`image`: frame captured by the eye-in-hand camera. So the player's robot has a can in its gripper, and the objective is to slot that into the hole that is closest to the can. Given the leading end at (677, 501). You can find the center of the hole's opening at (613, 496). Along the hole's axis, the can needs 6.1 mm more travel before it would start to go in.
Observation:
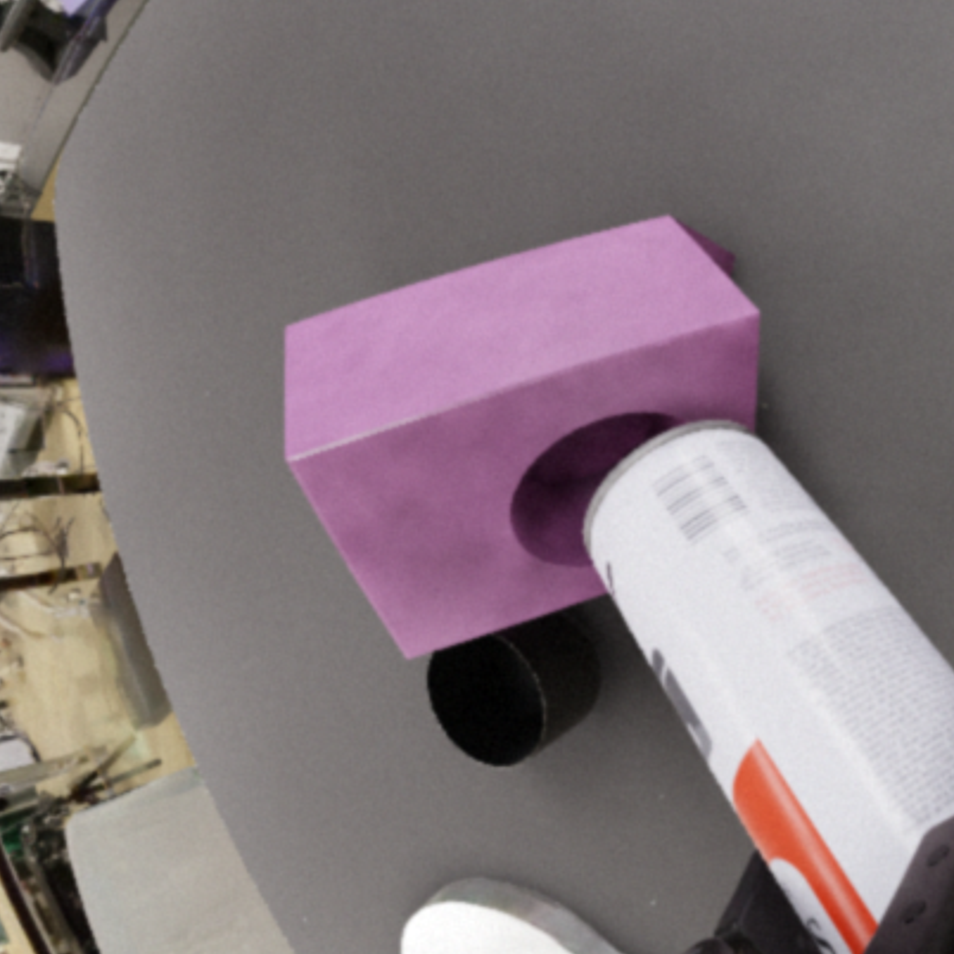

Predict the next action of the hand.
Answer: Swing the can's rear end 4.5° to the left, pivoting on its leading end. Move the can 13.7 mm to the left and 6.1 mm toward the viewer. Then slide it straight in.
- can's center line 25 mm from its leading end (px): (725, 571)
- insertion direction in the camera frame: [-0.35, -0.66, 0.66]
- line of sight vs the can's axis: 53.8°
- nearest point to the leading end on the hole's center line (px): (622, 513)
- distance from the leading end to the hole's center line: 15.0 mm
